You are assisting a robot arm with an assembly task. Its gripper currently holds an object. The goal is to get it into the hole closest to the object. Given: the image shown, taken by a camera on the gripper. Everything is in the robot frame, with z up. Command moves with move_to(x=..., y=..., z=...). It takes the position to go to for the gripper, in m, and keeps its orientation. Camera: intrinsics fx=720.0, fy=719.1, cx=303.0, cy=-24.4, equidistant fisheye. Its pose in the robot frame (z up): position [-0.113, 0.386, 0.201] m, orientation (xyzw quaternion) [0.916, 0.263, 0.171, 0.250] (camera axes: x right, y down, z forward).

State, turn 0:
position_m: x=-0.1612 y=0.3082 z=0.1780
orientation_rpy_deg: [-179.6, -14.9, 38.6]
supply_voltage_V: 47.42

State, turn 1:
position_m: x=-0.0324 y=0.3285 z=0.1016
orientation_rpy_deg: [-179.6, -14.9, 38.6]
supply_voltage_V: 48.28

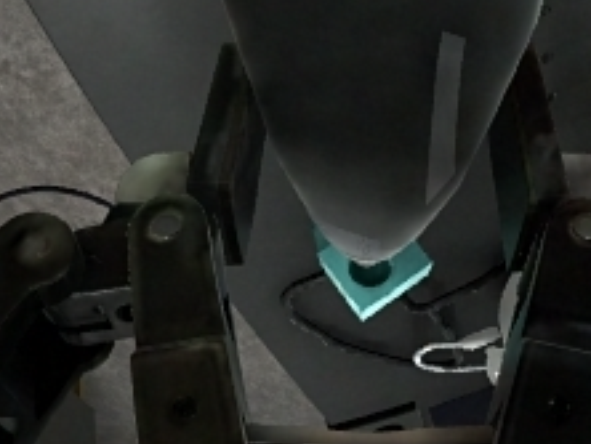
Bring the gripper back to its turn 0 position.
move_to(x=-0.1612, y=0.3082, z=0.1780)

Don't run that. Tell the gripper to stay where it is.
move_to(x=-0.0324, y=0.3285, z=0.1016)

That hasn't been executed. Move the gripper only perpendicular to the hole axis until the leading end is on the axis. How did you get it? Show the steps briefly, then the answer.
Now at x=-0.0324 y=0.3285 z=0.1016
Move by x=0.0012 y=-0.0003 z=0.0027
x: -0.0324 + 0.0012 = -0.0312
y: 0.3285 - 0.0003 = 0.3282
z: 0.1016 + 0.0027 = 0.1043
=> move_to(x=-0.0312, y=0.3282, z=0.1043)

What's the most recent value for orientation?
[-179.6, -14.9, 38.6]
